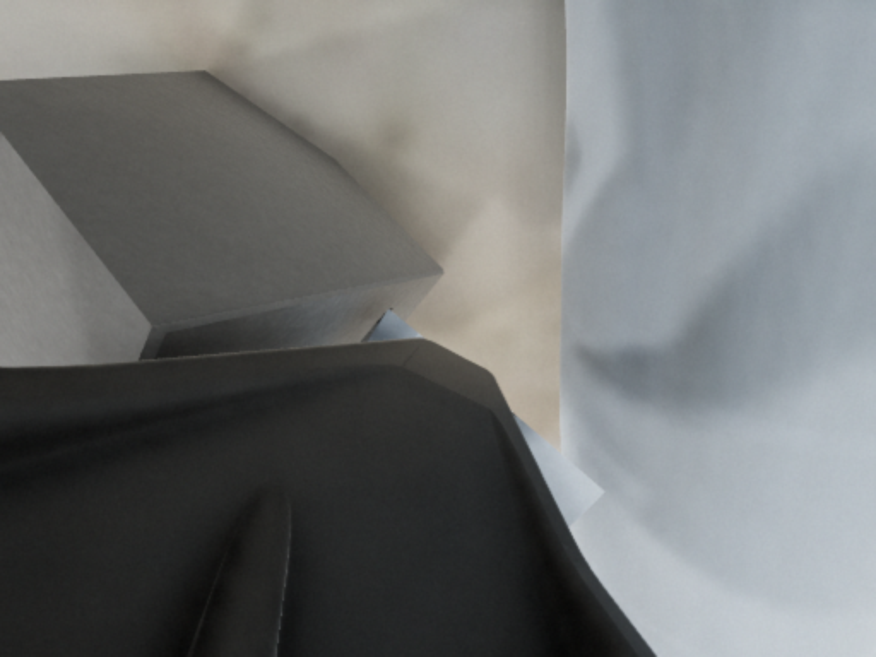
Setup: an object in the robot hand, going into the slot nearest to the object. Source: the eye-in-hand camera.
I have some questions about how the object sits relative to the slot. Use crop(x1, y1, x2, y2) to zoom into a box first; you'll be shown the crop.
crop(210, 230, 400, 420)
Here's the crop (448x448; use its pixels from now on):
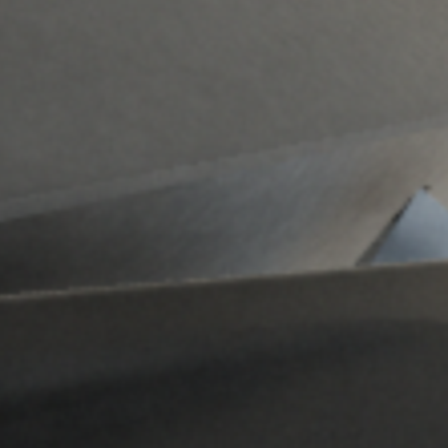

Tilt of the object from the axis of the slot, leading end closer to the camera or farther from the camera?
closer

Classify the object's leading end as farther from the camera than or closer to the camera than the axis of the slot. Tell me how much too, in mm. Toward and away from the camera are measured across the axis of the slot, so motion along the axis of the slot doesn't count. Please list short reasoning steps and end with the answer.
Leading end at (340, 293), slot at (347, 282)
Gap along the axis ≈ 2.5 mm
Pushed straight in, it lands at (314, 263)
Its miss has a component of 36.3 px closer to the camera
Scale that way ≈ 4.36 px/mm
Offset = 36.3 / 4.36 = 8.3 mm
Answer: closer, 8.3 mm

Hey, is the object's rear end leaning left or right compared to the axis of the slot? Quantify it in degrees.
right, 5 degrees

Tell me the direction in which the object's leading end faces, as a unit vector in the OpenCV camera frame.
[-0.73, -0.67, 0.08]

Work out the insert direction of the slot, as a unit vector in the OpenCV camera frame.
[-0.68, -0.71, 0.18]

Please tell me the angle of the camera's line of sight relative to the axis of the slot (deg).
75 degrees

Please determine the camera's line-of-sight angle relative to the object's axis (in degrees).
79 degrees

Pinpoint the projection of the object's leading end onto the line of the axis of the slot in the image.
(371, 309)
